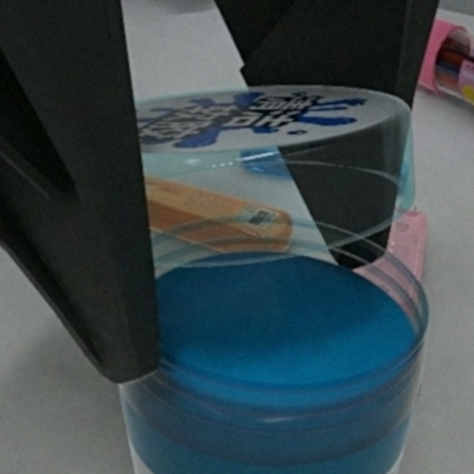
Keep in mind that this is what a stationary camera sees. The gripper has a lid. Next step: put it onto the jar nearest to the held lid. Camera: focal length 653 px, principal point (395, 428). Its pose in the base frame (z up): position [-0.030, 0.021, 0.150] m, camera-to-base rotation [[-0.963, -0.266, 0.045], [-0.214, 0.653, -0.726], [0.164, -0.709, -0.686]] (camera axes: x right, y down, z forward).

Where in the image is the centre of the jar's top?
(278, 287)
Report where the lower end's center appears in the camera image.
(246, 203)
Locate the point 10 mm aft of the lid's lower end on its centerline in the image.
(237, 148)
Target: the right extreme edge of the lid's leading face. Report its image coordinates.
(412, 188)
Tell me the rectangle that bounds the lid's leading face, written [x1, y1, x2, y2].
[66, 160, 414, 267]
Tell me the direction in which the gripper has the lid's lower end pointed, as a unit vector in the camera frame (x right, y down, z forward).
[0.04, 0.81, 0.58]
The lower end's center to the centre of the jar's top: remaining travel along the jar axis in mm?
14 mm
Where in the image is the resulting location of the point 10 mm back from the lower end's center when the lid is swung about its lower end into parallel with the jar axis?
(247, 151)
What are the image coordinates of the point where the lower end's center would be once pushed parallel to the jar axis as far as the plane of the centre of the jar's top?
(246, 265)
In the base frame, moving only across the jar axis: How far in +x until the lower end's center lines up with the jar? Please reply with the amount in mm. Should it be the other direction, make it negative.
-9
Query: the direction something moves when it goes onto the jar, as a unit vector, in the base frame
[0.00, 0.00, -1.00]
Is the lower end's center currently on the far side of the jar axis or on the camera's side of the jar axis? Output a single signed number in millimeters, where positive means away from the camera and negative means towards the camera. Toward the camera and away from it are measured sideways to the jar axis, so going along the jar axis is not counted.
7
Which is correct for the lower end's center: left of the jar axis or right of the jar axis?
Left
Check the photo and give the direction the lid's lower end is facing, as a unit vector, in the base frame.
[-0.23, 0.10, -0.97]
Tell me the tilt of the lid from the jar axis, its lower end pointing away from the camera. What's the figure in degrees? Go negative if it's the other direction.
-10
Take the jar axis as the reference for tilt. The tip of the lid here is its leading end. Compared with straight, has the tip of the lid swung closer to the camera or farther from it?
closer
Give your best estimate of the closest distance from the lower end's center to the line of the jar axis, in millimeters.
10
